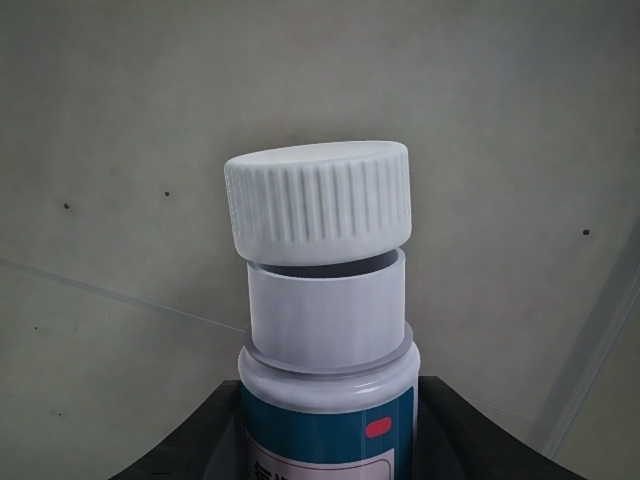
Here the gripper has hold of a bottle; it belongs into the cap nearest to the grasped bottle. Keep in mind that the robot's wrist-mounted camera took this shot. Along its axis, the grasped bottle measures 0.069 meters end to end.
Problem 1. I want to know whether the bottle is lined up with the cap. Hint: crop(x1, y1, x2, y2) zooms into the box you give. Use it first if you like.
crop(80, 110, 450, 480)
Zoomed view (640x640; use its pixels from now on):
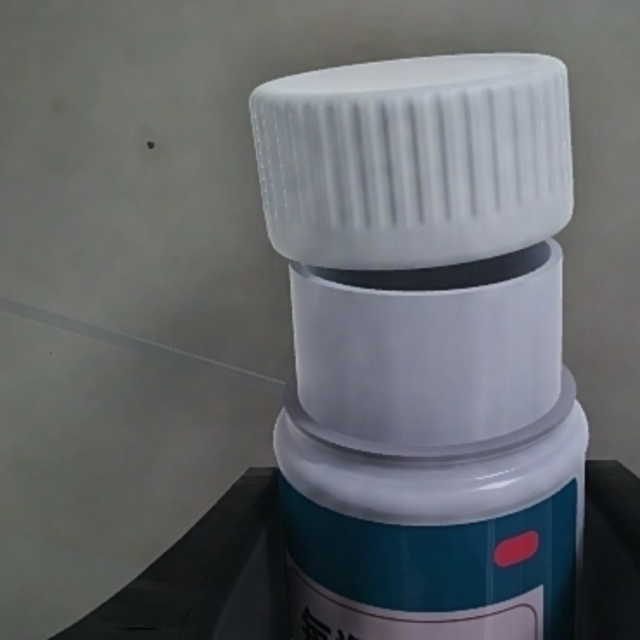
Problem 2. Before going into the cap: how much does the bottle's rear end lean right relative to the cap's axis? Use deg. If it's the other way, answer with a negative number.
-4
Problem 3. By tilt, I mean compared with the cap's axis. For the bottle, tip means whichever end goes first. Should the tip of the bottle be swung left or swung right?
It should be swung left.
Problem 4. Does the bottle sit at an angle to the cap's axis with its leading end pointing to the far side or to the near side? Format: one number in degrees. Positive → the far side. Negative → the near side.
1
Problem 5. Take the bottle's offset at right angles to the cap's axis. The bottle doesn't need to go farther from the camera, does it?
Yes, it does.
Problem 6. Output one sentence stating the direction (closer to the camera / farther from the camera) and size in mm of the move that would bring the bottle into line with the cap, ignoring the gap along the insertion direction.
Move it 5.1 mm farther from the camera.
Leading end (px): x=425, y=250
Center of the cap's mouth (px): x=420, y=222
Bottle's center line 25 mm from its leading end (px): x=430, y=448
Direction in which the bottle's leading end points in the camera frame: [-0.03, -0.97, -0.25]
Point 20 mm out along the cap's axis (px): x=435, y=376
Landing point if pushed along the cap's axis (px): x=423, y=233
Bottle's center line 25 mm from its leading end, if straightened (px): x=444, y=446
